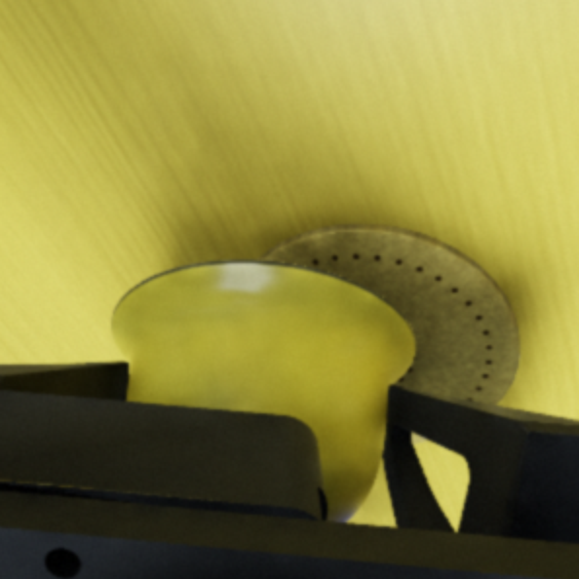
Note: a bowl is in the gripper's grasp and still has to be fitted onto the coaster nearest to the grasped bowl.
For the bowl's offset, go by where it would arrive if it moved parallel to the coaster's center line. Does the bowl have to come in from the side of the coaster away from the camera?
No

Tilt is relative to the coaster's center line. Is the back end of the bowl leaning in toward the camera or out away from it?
away

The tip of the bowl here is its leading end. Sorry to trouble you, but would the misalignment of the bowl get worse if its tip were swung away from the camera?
No

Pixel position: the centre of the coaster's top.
(361, 355)

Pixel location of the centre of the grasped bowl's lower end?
(260, 348)

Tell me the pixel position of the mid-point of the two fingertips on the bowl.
(254, 393)

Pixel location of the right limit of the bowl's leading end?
(409, 359)

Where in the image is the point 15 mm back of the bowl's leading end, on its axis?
(257, 393)

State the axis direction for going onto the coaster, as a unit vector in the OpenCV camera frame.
[0.27, -0.61, 0.74]

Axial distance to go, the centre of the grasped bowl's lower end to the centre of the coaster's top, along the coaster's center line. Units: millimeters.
18.0 mm

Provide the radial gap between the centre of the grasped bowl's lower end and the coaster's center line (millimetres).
32.9 mm
